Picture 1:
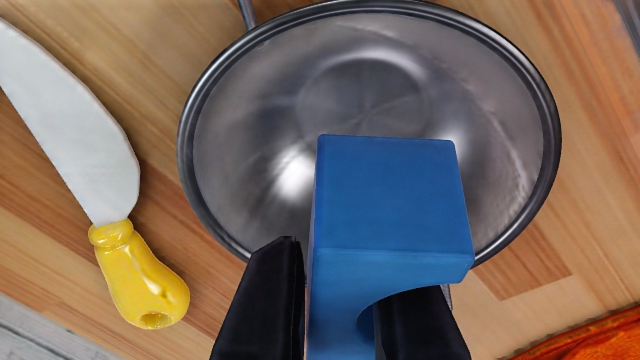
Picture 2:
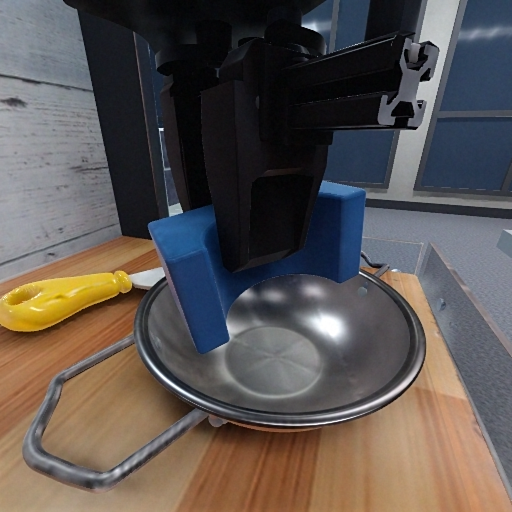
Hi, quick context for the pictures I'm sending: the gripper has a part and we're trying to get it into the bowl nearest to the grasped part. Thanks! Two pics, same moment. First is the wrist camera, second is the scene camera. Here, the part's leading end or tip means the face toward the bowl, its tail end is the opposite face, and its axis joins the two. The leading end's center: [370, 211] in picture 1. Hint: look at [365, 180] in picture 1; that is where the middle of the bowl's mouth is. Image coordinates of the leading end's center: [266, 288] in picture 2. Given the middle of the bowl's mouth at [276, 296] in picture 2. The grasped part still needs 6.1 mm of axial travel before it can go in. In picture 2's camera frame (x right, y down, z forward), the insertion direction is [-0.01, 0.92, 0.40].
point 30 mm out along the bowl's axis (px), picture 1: [369, 272]
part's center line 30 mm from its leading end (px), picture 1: [374, 323]
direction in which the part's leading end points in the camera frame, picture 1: [0.02, -0.79, 0.61]
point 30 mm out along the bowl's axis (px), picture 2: [280, 218]
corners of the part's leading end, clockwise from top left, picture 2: [173, 300], [307, 245], [362, 275], [200, 358]
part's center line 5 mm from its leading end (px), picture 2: [265, 276]
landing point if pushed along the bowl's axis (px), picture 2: [266, 302]
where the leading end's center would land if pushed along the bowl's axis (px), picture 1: [369, 195]
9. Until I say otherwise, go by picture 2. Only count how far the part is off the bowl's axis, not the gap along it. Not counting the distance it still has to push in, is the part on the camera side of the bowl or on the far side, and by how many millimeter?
On the camera side, 4 mm.
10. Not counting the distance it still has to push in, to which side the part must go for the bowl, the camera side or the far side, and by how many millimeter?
To the far side, 4 mm.
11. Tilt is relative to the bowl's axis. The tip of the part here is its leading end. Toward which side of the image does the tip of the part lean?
Right
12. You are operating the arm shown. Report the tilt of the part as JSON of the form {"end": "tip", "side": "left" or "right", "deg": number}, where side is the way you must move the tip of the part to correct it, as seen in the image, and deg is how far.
{"end": "tip", "side": "left", "deg": 8.1}
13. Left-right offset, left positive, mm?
4 mm
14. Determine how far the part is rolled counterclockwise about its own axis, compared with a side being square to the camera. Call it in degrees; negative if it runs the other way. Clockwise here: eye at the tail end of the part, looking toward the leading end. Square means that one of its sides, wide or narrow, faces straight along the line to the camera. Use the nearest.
25.8
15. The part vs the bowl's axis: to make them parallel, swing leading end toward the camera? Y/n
yes
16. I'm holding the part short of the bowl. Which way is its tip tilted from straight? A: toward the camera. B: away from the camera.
B
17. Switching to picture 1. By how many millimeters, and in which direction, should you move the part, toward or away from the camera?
6 mm toward the camera
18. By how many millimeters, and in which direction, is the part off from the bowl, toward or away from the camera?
6 mm away from the camera
